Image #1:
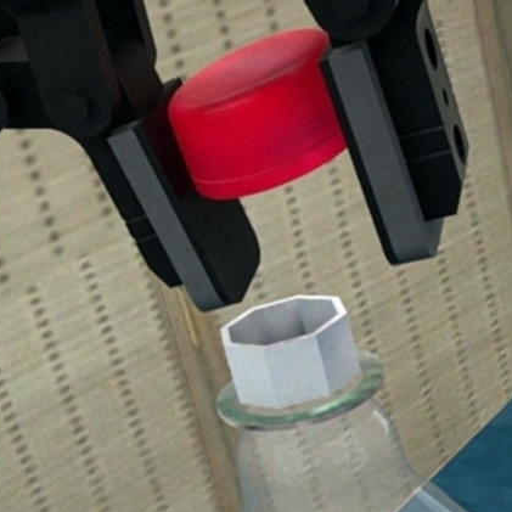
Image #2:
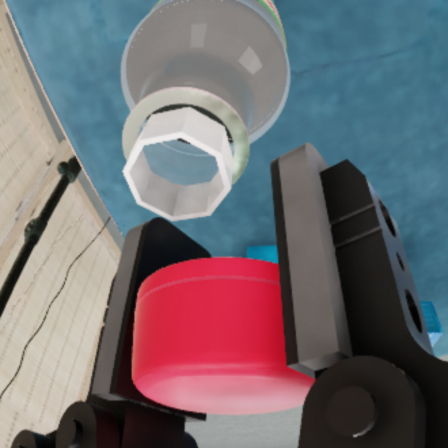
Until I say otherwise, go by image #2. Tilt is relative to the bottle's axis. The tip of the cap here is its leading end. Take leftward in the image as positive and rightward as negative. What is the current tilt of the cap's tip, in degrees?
2.8°

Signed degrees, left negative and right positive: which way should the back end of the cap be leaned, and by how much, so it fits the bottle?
-2.8°

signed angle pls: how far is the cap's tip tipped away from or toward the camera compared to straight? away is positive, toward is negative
-10.6°

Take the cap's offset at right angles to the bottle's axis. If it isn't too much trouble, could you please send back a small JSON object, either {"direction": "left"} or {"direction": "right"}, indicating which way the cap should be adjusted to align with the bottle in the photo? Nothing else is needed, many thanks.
{"direction": "left"}

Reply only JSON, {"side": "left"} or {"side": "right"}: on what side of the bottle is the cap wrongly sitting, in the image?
{"side": "right"}
